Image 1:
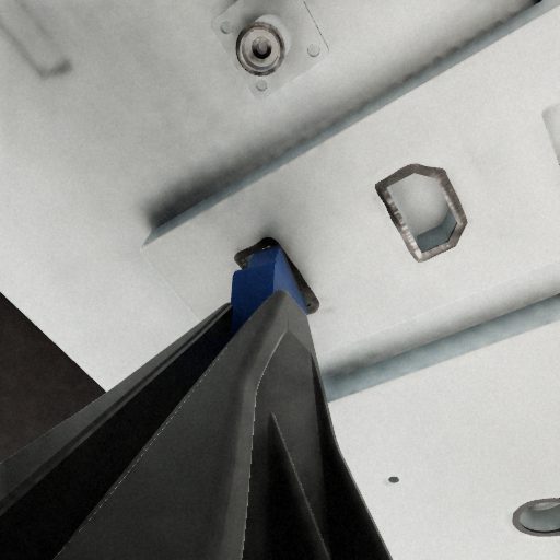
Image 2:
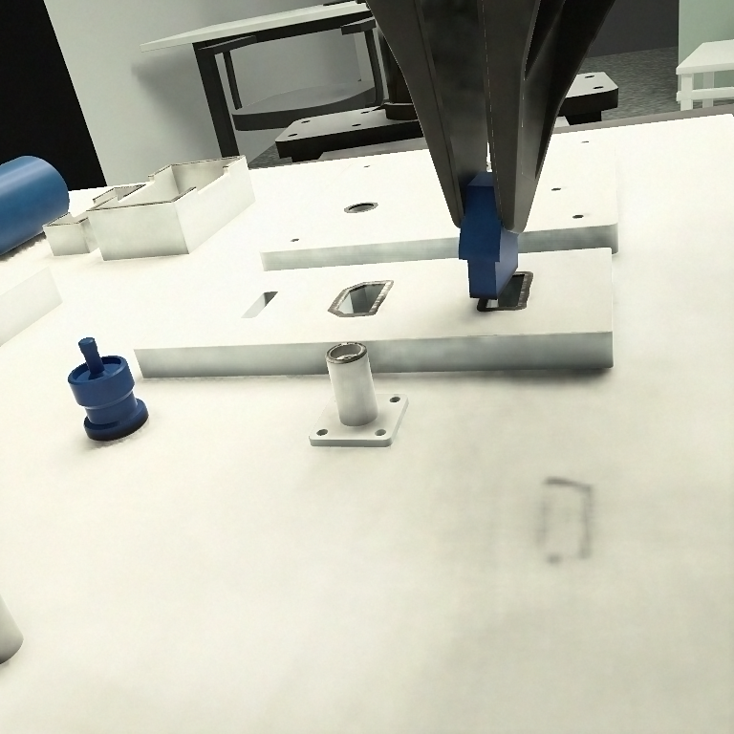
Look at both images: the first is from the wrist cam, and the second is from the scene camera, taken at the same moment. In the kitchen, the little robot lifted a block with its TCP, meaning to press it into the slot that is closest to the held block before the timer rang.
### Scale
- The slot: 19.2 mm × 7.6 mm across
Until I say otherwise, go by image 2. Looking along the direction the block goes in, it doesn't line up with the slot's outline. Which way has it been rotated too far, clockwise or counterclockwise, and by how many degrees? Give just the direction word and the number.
clockwise 10.4
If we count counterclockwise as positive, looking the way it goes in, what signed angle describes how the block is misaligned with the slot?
-10.4°
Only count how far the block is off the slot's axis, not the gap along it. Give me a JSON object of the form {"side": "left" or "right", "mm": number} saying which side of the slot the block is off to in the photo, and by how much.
{"side": "left", "mm": 2.4}
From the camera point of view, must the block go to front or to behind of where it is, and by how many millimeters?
To behind, 1.0 mm
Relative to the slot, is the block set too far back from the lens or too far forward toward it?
Too far forward toward the lens, 1.0 mm.
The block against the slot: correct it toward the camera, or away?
away
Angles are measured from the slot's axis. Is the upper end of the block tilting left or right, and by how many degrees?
Right, 3.0 degrees
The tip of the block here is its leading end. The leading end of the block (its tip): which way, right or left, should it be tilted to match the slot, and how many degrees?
Right, 3.0°
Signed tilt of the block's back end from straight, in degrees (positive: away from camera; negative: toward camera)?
-3.4°
